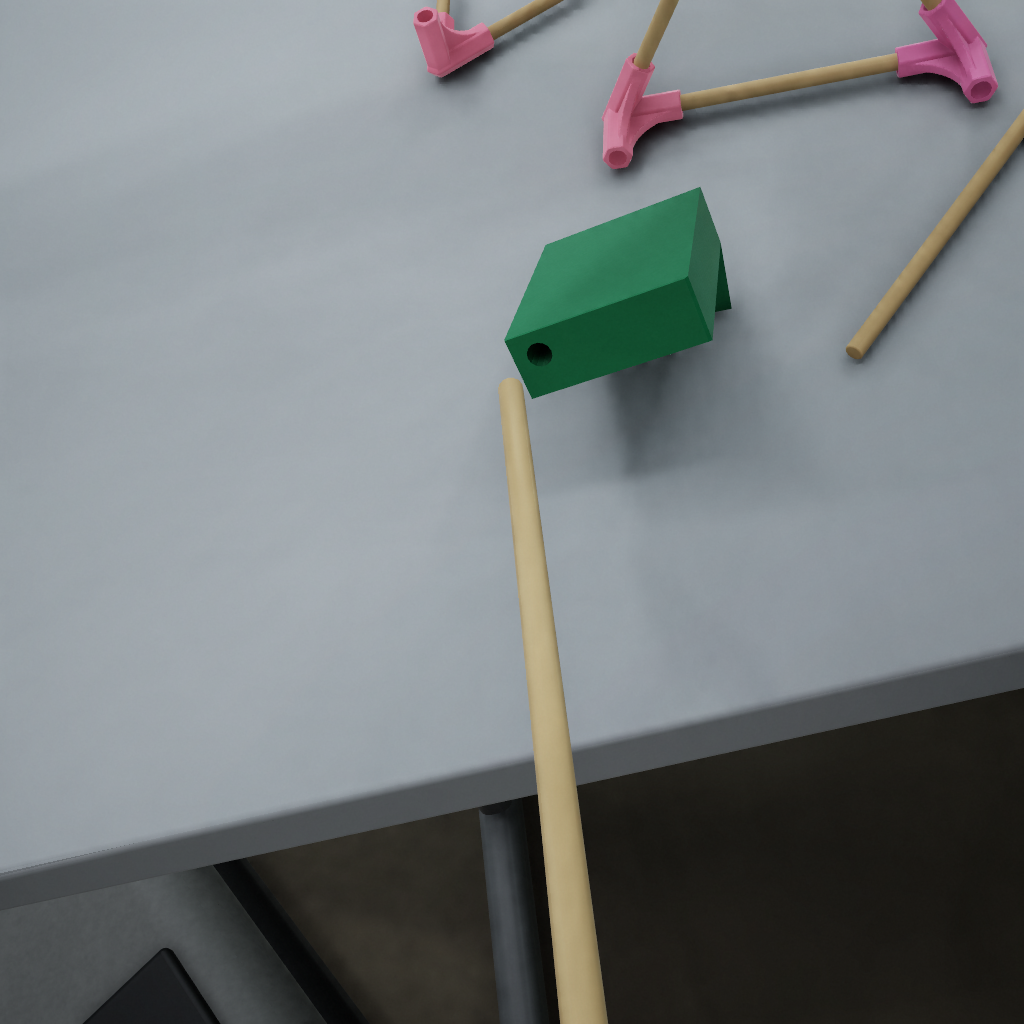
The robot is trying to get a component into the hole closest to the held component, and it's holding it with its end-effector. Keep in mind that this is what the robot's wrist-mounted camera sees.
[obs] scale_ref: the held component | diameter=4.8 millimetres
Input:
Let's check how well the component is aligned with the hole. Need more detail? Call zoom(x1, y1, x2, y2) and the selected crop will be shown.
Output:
zoom(420, 230, 680, 490)
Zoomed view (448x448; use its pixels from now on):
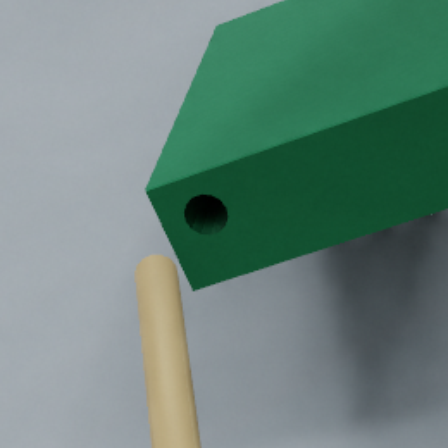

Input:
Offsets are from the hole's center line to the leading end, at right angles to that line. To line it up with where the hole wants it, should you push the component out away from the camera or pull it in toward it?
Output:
Push out

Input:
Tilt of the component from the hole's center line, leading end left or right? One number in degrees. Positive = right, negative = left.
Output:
-13.6

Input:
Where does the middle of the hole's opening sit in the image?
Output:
(205,214)

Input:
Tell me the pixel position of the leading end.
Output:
(155,271)

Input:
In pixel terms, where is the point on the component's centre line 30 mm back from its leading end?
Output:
(173,424)

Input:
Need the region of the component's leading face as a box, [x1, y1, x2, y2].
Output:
[134, 253, 177, 290]

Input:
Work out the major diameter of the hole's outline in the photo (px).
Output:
44 px

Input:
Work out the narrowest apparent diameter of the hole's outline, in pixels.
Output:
39 px

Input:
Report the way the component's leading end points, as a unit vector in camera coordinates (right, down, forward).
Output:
[-0.06, -0.59, 0.81]

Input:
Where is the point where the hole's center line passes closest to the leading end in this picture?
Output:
(160,339)

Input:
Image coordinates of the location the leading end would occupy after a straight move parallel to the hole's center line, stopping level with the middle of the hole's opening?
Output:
(202,152)
